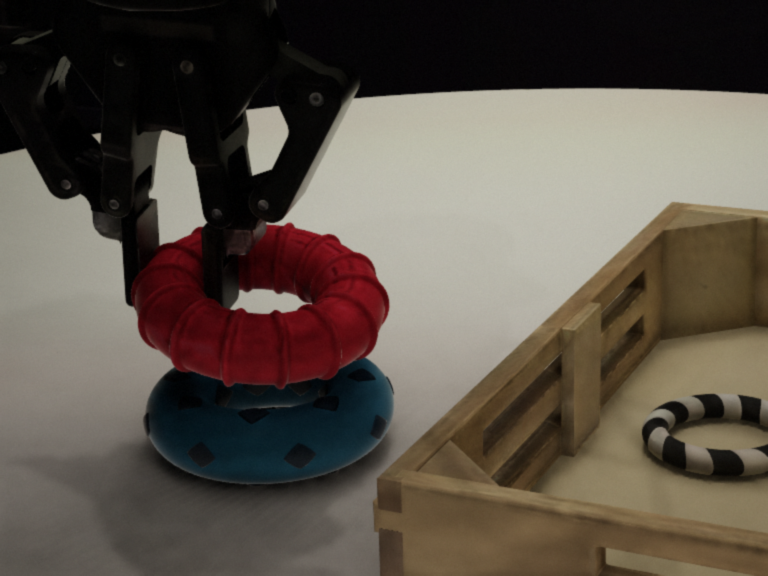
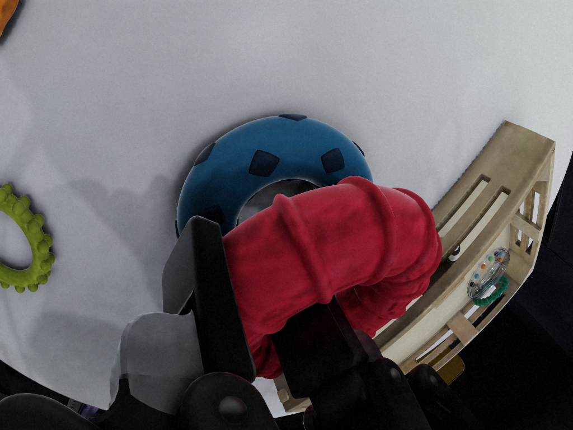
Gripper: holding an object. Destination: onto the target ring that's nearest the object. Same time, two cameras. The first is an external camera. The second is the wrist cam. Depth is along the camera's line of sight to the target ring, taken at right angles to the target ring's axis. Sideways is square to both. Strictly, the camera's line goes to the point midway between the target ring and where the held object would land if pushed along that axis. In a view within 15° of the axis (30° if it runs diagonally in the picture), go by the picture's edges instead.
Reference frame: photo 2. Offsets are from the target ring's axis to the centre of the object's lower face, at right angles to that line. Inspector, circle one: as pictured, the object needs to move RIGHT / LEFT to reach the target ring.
Right

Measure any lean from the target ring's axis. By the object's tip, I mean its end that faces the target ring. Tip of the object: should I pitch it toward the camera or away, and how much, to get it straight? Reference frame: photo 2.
Away, 12°

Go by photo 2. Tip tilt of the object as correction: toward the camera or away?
As correction, the tip should be tilted 12° away from the camera.

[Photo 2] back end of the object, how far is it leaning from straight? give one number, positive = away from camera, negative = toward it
+12°
